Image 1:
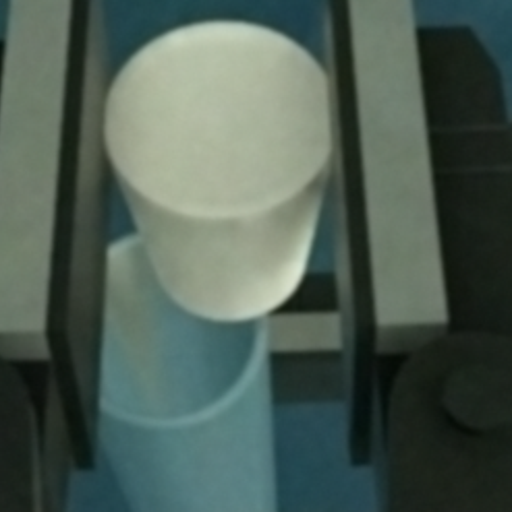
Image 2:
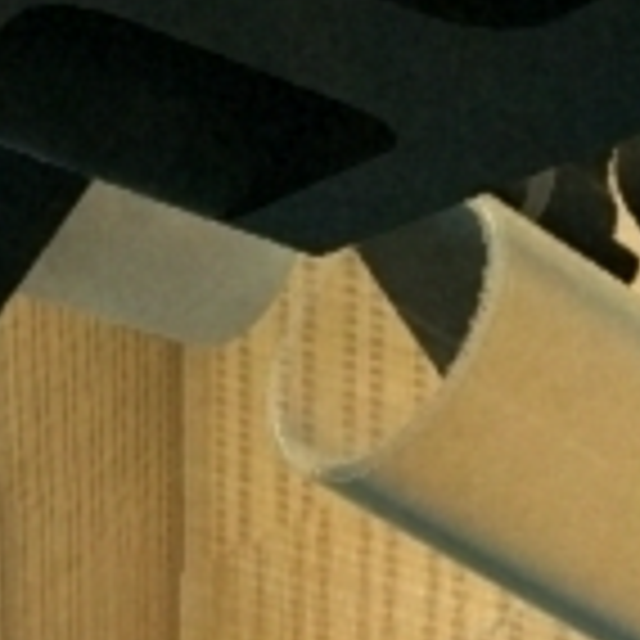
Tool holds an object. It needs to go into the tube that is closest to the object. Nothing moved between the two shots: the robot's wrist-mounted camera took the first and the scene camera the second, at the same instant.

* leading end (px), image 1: x=229, y=255
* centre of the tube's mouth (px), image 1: x=163, y=324
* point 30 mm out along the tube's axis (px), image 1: x=140, y=225
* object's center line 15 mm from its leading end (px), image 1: x=224, y=179
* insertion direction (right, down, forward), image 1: [0.07, 0.39, 0.92]
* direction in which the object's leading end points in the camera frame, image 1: [0.06, 0.53, 0.84]
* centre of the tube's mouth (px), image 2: x=374, y=322
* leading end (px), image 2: x=258, y=242
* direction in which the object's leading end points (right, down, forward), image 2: [0.86, 0.36, 0.37]
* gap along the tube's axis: 5.2 mm
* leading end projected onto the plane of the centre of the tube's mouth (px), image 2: x=318, y=278
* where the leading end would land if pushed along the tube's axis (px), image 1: x=231, y=271

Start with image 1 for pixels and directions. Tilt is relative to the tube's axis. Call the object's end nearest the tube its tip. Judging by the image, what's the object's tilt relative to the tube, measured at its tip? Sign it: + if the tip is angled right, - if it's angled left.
-2°

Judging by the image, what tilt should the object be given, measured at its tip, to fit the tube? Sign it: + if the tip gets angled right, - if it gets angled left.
2°

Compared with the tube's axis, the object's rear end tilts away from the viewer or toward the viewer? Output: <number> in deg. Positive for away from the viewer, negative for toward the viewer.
9

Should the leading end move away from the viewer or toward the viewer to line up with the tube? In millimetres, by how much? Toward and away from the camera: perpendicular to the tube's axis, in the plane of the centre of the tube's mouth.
4.4 mm toward
